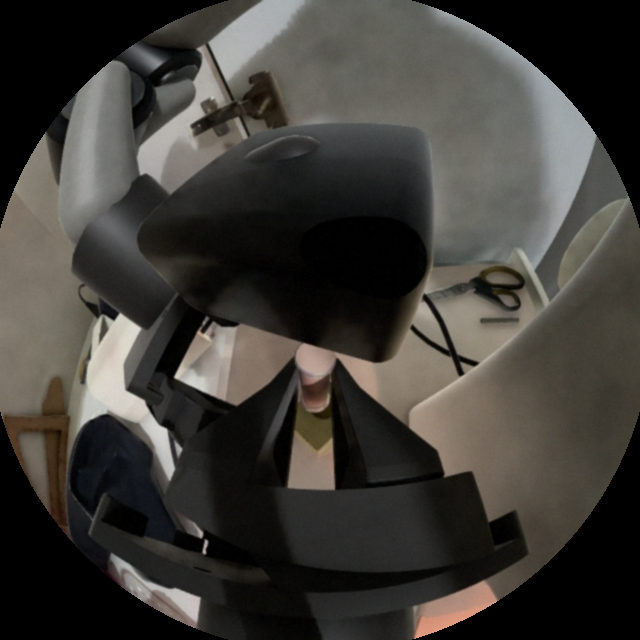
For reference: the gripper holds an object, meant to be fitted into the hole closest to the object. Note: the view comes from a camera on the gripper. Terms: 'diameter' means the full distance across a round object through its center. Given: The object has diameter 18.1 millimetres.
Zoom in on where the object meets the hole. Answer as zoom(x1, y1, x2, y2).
zoom(260, 340, 390, 470)
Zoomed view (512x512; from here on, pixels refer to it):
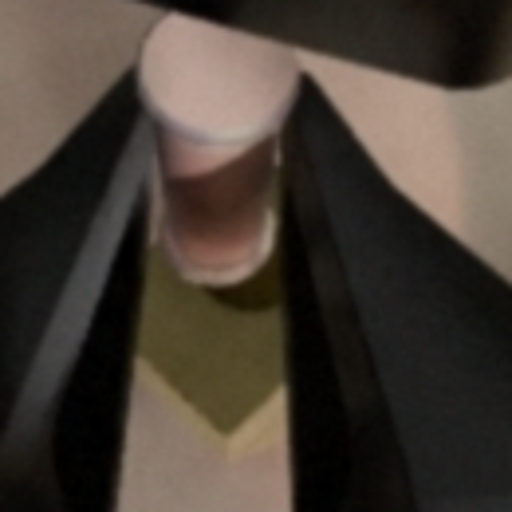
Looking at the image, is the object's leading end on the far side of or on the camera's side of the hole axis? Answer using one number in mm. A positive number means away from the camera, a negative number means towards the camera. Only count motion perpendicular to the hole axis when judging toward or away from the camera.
-4.7
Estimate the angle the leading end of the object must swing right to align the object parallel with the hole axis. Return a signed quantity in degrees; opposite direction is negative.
1
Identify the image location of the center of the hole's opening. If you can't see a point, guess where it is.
x=250, y=261
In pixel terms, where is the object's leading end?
x=215, y=233
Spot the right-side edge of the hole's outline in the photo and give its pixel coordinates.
x=305, y=261
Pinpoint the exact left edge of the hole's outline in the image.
x=195, y=259
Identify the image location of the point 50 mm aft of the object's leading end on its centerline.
x=218, y=74
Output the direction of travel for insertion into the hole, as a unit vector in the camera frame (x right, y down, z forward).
[-0.01, 0.65, 0.76]
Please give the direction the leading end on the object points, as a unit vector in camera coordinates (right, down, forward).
[-0.02, 0.65, 0.76]
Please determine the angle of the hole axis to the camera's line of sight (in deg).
19°
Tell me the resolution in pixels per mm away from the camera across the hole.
4.9
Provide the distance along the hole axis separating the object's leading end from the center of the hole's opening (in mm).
27.3 mm
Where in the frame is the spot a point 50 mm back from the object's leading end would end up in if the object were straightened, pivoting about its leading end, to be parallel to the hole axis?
x=211, y=74
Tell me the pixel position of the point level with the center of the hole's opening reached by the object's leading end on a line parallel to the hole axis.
x=217, y=283
